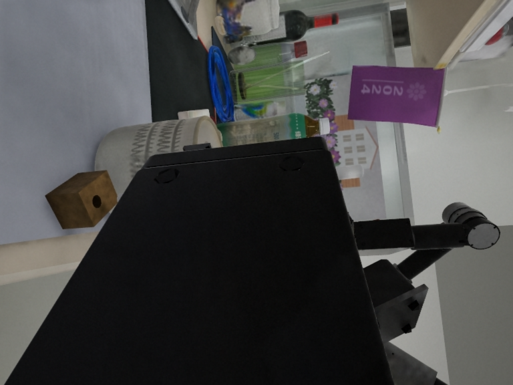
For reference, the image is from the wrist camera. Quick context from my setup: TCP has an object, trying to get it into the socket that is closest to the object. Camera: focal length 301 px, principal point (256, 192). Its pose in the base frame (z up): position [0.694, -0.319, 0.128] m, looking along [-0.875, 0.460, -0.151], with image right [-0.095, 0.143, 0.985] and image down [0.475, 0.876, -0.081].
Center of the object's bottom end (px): (119, 199)
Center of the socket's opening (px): (96, 201)
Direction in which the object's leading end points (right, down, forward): [-0.99, 0.11, 0.10]
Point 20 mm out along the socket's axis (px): (125, 199)
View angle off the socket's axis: 53°
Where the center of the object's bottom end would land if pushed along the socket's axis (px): (99, 201)
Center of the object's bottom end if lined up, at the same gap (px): (116, 199)

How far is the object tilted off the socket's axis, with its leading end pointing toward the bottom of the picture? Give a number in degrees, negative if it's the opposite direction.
2

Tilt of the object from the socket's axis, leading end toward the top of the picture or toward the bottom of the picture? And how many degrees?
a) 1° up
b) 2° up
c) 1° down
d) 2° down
d

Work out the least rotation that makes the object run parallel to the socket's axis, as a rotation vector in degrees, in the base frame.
[0, 3, 0]

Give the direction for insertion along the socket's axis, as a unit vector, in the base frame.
[0.00, 0.00, -1.00]

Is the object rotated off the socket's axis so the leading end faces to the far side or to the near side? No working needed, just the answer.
Near side

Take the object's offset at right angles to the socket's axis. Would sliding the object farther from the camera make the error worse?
Yes

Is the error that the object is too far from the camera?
Yes

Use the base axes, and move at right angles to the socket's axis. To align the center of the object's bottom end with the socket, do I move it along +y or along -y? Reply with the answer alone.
-y
